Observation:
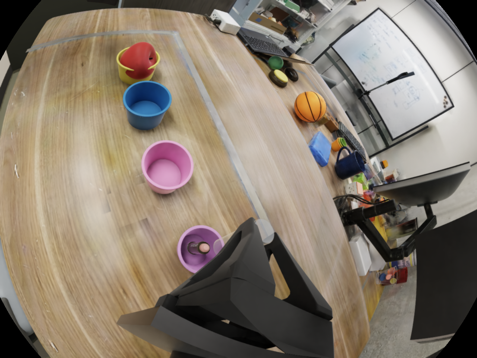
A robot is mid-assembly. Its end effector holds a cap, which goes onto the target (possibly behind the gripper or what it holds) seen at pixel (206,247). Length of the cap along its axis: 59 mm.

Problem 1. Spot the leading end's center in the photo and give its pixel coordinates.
(222, 248)
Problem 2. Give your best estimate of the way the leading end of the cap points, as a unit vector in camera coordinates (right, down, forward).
[-0.57, 0.48, 0.66]
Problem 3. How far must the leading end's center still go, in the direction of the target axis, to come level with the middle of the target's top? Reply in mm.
Hard to tell at this size: probably 23 to 44 mm. A closer look would help.
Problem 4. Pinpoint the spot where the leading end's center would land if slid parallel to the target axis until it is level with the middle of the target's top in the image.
(209, 248)
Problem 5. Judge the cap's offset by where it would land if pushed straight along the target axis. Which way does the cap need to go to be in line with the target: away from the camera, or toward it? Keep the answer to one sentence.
It needs to go toward the camera.
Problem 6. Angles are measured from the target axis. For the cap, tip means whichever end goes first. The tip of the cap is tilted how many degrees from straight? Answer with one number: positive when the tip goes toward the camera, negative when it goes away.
+7°
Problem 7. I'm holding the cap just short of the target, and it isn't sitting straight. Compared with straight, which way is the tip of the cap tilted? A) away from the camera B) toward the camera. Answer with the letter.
B
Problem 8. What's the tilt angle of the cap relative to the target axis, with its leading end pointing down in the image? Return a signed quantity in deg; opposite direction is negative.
10
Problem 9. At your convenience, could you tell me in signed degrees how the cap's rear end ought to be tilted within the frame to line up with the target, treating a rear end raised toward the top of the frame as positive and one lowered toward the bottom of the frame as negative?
-10°
